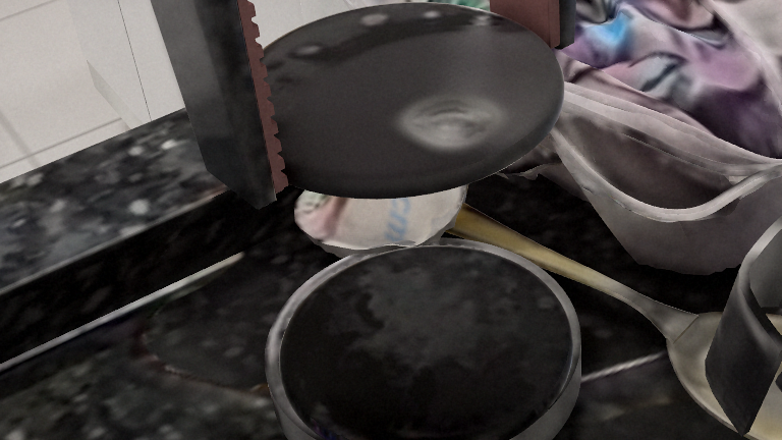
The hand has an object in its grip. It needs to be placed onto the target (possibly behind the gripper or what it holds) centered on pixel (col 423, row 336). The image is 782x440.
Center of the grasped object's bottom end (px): (395, 99)
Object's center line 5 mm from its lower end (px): (393, 78)
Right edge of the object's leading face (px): (562, 80)
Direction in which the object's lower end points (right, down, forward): [0.09, 0.78, 0.61]
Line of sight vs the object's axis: 58°
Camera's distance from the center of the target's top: 29.5 cm
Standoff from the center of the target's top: 0.0630 m
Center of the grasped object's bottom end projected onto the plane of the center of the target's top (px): (423, 318)
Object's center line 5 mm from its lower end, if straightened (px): (393, 79)

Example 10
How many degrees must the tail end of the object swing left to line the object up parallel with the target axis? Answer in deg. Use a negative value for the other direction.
+1

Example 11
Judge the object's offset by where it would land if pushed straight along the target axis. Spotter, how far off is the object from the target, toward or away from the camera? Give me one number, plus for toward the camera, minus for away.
-6.3 mm
